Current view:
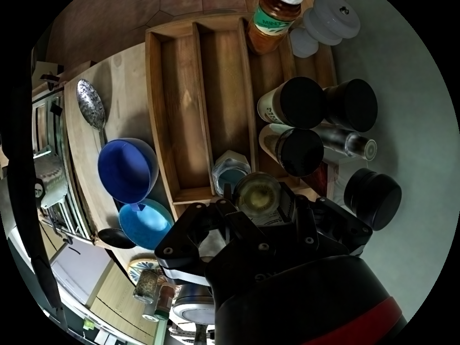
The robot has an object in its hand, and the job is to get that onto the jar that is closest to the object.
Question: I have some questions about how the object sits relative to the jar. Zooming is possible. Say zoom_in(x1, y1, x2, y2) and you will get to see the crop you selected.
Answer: zoom_in(200, 120, 320, 240)
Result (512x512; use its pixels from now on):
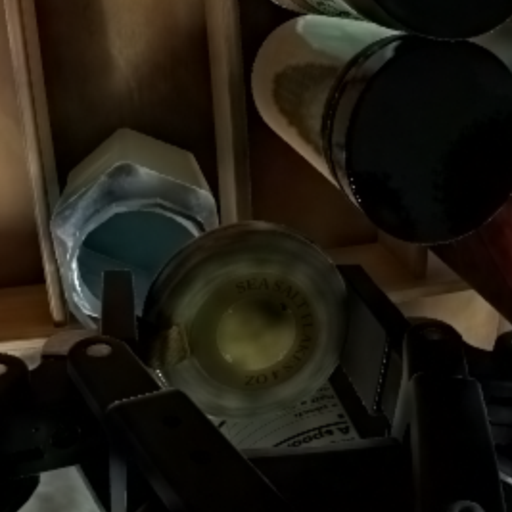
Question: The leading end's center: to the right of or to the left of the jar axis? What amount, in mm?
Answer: Right, 21.8 mm
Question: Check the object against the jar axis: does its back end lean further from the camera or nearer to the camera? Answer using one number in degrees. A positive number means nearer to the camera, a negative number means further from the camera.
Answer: 3
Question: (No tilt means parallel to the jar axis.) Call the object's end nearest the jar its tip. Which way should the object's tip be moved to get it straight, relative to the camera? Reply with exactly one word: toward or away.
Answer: toward
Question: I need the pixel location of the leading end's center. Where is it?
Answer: (245, 321)
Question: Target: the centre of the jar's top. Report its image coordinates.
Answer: (144, 280)
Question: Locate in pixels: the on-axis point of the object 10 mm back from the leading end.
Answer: (254, 339)
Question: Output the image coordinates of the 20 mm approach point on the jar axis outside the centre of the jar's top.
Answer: (149, 314)
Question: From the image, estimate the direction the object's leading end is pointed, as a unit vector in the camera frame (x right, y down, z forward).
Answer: [-0.04, -0.27, 0.96]
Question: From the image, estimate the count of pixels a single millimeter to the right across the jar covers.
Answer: 3.7
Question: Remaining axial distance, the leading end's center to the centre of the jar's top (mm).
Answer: 25.5 mm
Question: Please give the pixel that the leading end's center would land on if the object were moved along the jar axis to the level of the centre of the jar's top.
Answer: (228, 278)
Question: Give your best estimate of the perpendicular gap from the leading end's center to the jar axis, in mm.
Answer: 22.6 mm
